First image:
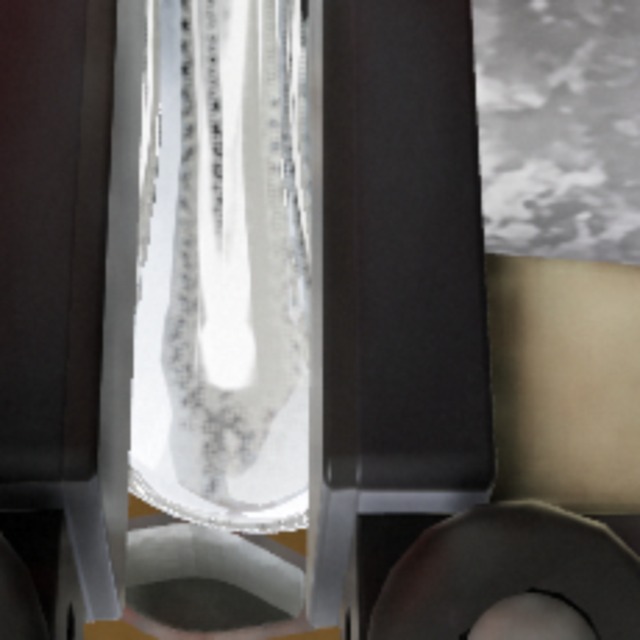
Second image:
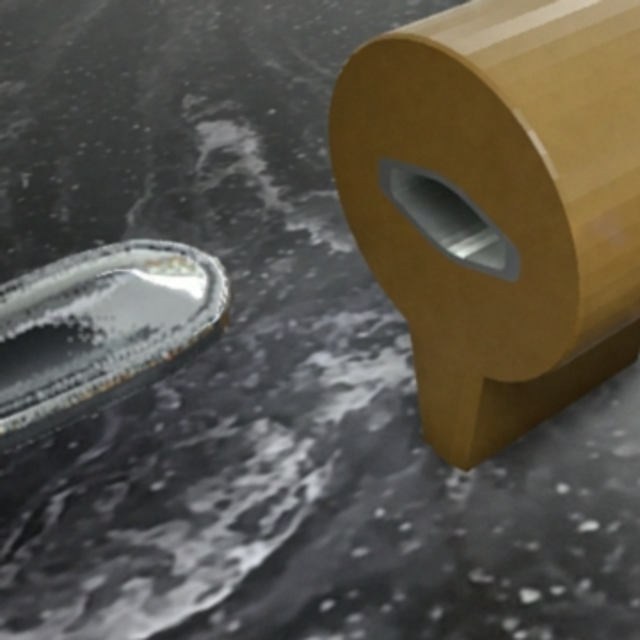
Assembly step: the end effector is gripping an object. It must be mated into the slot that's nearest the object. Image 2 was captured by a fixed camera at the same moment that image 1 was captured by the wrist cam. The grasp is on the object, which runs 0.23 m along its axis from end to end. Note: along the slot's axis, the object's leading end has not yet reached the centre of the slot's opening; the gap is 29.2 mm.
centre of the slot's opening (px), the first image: [195, 577]
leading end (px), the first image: [227, 509]
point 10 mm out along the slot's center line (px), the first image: [190, 538]
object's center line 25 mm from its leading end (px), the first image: [224, 379]
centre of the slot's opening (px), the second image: [446, 218]
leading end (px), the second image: [219, 268]
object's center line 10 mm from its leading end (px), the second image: [138, 304]
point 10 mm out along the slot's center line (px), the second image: [384, 249]
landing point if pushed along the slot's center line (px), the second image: [420, 175]
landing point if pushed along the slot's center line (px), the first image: [239, 628]

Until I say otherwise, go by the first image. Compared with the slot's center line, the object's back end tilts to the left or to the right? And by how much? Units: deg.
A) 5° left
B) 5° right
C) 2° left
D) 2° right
D

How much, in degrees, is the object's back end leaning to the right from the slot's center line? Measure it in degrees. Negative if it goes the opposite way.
2

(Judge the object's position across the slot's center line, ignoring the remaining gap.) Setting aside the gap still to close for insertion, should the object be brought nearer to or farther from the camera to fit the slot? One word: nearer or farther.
farther

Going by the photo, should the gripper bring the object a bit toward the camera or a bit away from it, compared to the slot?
A bit away from the camera, 5 mm.

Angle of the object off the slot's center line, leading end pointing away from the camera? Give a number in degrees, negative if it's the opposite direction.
0
